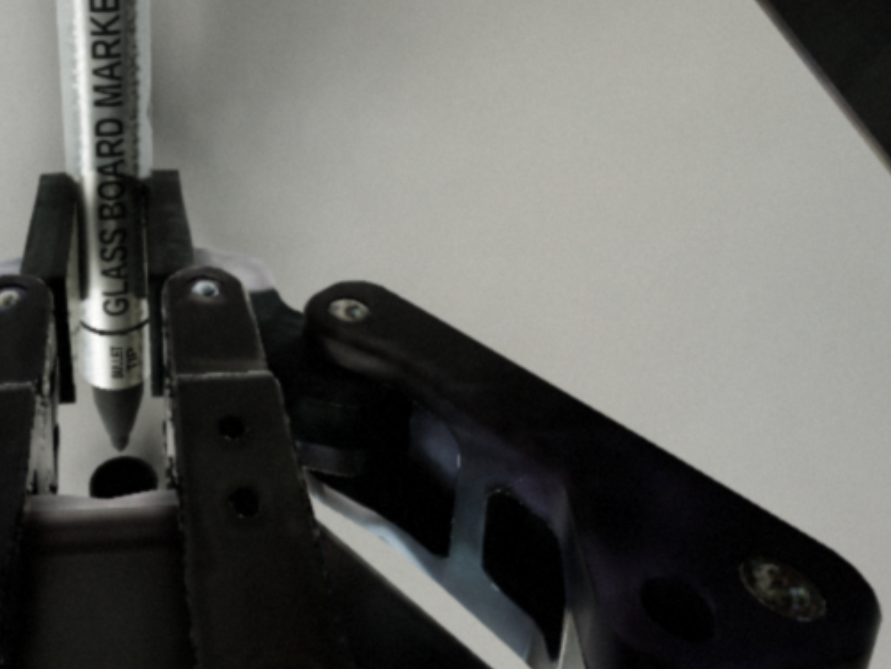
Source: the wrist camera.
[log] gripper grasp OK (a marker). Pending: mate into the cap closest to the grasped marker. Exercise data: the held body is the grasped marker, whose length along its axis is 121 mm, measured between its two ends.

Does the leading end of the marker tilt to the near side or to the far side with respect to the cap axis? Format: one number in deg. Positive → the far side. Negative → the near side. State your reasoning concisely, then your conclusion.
If it were straight, the marker would be seen about 45° from end-on
It's seen about 42° from end-on
Its rear end leans 45 - 42 = 3° to the near side, so its leading end points to the far side
Final answer: 3
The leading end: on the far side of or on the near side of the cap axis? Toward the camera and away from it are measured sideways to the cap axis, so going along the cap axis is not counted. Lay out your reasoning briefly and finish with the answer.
Leading end at (120, 450), cap at (123, 484)
Gap along the axis ≈ 17.7 mm
Pushed straight in, it lands at (123, 517)
Its miss has a component of 32.6 px to the near side
Scale that way ≈ 3.96 px/mm
Offset = 32.6 / 3.96 = 8.2 mm
Final answer: Near side
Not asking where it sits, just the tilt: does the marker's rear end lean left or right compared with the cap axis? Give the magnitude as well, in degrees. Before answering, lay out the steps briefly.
Leading end at (120, 450)
50 mm back along its center line: (112, 246)
If it were straight, that would be at (109, 238)
The difference has a component of 2.1 px right
At about 5.38 px/mm, that's 2.1 / 5.38 = 0.4 mm
Its rear end leans asin(0.4 / 50) = 0° that way
Final answer: 0 deg
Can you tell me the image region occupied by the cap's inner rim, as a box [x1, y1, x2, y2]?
[93, 459, 154, 510]
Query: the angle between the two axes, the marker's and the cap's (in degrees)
3 deg
